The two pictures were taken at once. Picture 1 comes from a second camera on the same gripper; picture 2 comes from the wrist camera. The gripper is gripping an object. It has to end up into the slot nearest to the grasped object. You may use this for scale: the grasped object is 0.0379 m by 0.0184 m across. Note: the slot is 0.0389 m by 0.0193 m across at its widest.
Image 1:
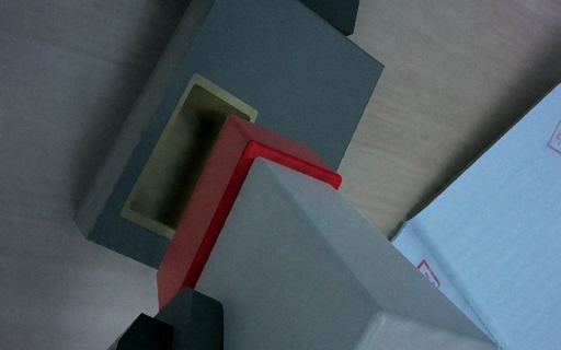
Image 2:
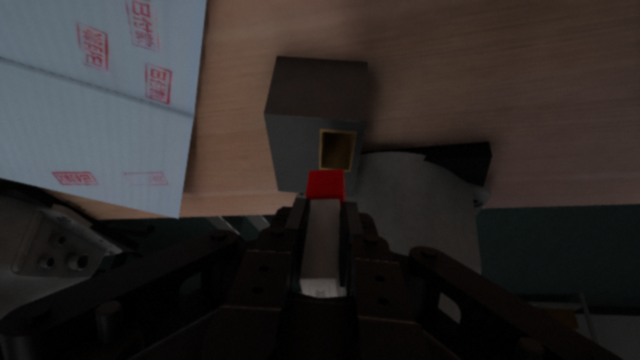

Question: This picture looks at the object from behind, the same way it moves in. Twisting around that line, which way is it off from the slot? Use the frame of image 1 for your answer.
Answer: Counterclockwise.
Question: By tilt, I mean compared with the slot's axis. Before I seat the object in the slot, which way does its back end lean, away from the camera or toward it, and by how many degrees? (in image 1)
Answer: Toward the camera, by 7 degrees.
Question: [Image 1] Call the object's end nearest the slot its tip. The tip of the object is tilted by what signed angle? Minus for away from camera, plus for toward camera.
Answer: -7°
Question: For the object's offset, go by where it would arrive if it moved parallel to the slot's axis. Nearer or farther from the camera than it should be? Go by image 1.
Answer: nearer
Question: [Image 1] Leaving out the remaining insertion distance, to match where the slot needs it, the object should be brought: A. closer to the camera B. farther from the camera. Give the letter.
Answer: B
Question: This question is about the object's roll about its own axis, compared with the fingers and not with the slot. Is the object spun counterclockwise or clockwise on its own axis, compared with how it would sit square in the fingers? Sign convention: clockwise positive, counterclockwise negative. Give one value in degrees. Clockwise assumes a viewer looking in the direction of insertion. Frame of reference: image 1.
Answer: -9
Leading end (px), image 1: (230, 210)
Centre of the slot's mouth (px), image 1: (192, 160)
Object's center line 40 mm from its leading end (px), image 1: (281, 322)
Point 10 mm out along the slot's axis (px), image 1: (203, 160)
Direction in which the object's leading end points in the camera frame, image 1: [-0.26, -0.32, 0.91]
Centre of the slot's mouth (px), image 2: (336, 152)
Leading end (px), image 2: (329, 196)
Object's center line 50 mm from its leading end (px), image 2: (324, 270)
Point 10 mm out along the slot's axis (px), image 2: (335, 165)
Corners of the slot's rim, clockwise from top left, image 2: (322, 131), (354, 134), (348, 170), (321, 167)
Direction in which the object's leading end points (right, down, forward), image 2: [0.07, -0.63, 0.78]
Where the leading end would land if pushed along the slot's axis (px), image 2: (333, 142)
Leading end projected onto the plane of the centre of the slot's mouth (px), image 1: (182, 197)
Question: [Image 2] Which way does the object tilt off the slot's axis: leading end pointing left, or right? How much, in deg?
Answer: 0 degrees
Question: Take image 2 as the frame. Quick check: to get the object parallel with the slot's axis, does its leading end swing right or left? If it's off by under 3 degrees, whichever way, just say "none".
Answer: none
